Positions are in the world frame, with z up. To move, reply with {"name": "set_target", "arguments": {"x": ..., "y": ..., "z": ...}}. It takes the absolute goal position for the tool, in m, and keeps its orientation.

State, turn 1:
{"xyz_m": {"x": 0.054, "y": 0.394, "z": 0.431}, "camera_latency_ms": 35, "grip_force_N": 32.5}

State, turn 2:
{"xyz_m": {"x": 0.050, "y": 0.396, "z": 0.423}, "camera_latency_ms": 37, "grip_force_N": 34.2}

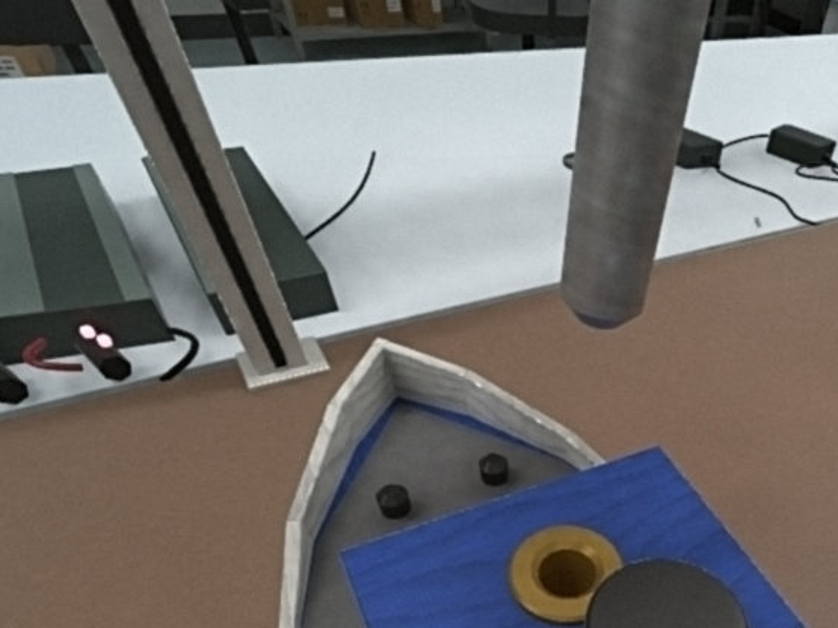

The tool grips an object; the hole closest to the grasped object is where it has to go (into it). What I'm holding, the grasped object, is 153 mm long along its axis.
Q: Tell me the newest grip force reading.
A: 34.2 N
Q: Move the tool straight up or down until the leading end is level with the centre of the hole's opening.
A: {"name": "set_target", "arguments": {"x": 0.050, "y": 0.396, "z": 0.386}}
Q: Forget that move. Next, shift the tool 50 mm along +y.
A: {"name": "set_target", "arguments": {"x": 0.050, "y": 0.446, "z": 0.423}}
